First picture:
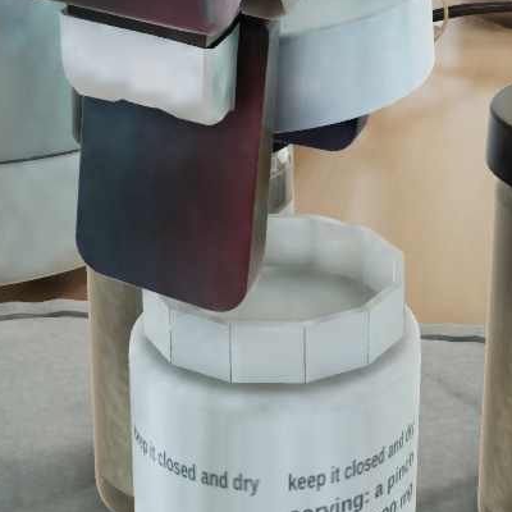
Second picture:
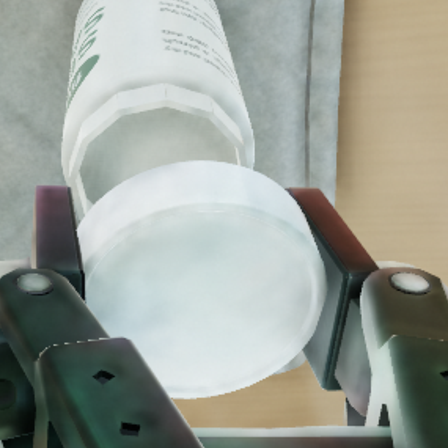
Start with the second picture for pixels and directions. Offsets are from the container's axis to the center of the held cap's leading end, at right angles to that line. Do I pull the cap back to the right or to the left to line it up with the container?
left
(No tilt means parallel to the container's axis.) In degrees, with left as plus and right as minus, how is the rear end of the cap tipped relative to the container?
-3°
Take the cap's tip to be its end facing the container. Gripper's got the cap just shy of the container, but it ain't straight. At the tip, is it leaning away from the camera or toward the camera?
Toward
